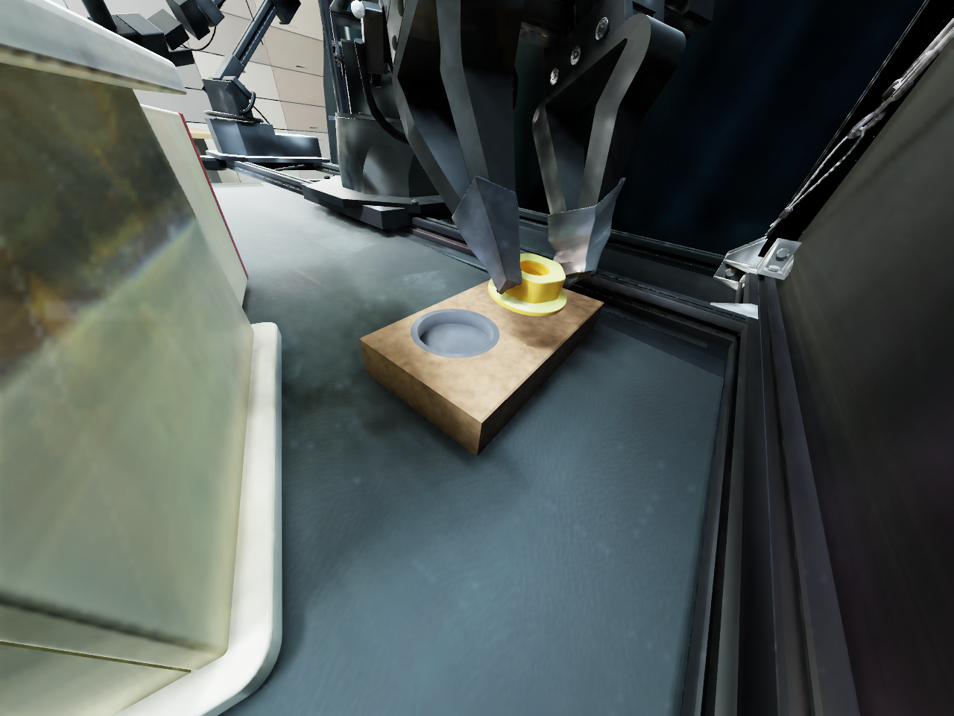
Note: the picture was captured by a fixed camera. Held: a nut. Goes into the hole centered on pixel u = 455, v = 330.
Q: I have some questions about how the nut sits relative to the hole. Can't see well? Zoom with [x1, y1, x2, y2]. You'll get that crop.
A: [320, 180, 690, 550]
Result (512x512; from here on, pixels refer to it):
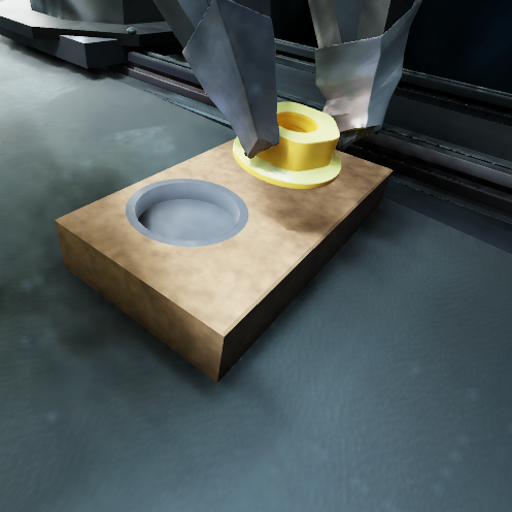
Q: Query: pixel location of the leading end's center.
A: [285, 158]
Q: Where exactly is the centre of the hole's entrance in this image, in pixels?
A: [187, 208]
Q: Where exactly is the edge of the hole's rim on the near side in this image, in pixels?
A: [179, 239]
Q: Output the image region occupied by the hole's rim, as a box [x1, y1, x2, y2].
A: [134, 182, 239, 240]
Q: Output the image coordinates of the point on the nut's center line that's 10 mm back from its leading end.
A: [293, 129]
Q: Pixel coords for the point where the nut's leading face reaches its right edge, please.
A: [338, 167]
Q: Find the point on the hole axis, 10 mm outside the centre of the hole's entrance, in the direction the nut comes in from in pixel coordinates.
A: [188, 184]
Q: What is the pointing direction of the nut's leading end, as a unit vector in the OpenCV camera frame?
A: [-0.13, 0.72, 0.68]
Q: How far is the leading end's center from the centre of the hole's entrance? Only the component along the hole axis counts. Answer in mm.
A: 24.9 mm
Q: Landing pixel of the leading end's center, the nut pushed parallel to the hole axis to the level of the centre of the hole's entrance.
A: [272, 222]
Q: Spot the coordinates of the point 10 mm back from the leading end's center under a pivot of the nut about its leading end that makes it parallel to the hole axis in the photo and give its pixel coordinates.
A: [292, 128]
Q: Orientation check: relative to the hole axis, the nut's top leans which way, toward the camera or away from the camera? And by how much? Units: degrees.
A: toward, 5°
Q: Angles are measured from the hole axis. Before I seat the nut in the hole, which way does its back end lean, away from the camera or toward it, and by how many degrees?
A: Toward the camera, by 5 degrees.
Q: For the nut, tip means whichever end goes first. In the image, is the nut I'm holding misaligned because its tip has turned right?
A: No
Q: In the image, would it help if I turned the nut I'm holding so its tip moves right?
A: Yes
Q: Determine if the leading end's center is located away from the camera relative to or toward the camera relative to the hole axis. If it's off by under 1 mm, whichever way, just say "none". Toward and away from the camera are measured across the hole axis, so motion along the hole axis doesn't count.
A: toward
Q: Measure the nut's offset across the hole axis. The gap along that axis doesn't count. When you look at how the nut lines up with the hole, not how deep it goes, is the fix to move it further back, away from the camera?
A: Yes
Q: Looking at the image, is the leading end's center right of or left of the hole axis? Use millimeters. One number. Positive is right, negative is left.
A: 31.1
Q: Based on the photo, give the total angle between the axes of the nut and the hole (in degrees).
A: 6°
